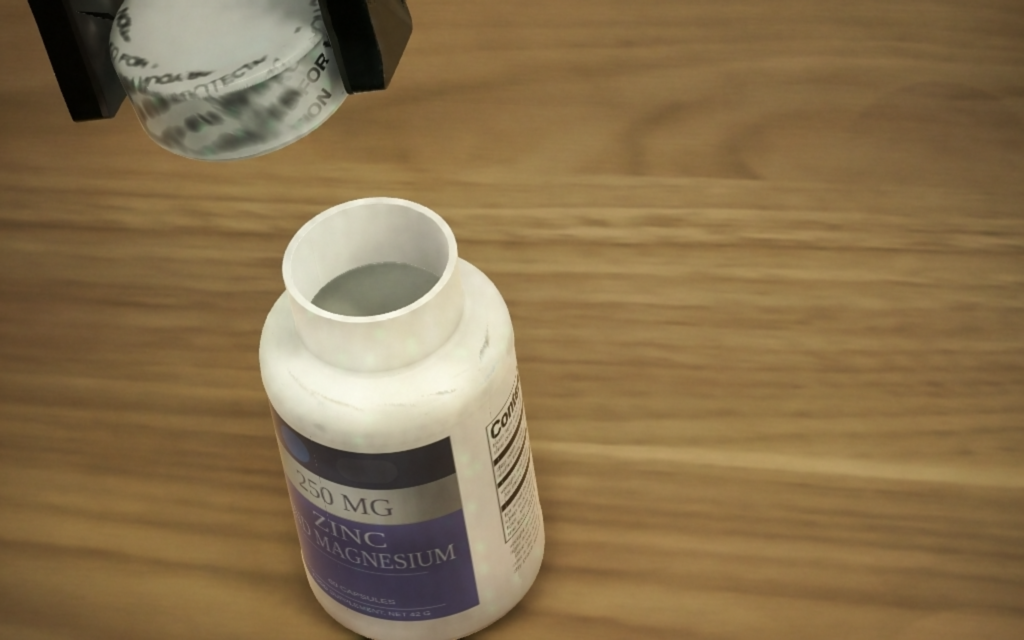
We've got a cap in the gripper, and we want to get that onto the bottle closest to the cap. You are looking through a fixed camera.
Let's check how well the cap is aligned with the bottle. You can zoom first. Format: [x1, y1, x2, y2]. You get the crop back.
[60, 0, 610, 550]
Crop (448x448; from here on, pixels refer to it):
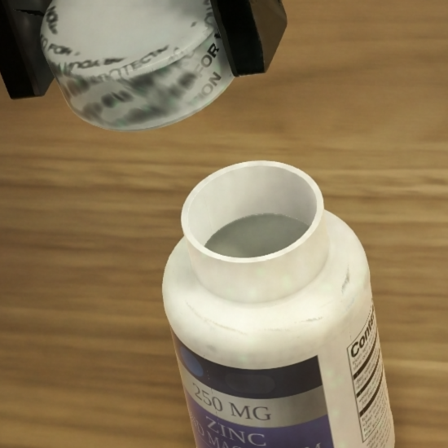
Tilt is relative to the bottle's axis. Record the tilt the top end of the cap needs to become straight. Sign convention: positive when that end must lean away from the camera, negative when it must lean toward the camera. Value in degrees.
-3°
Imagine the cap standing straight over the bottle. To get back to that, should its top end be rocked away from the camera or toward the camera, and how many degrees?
Toward the camera, 3 degrees.
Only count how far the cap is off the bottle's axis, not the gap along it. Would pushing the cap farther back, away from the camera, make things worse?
No
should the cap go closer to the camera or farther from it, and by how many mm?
farther from the camera, 2.0 mm
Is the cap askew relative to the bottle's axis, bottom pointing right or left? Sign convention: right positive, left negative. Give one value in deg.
+8
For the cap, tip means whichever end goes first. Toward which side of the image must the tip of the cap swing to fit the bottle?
Left
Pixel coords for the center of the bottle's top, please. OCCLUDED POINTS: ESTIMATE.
[251, 210]
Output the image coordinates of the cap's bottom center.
[156, 69]
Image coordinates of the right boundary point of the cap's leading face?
[247, 40]
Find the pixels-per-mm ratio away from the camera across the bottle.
3.2
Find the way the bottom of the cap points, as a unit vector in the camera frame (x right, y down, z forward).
[0.26, 0.69, 0.68]
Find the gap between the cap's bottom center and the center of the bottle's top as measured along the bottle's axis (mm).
47.0
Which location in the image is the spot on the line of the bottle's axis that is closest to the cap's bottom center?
[221, 50]
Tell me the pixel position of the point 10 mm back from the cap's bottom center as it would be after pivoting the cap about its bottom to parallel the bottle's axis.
[148, 33]
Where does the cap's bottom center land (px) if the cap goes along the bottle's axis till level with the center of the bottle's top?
[190, 229]
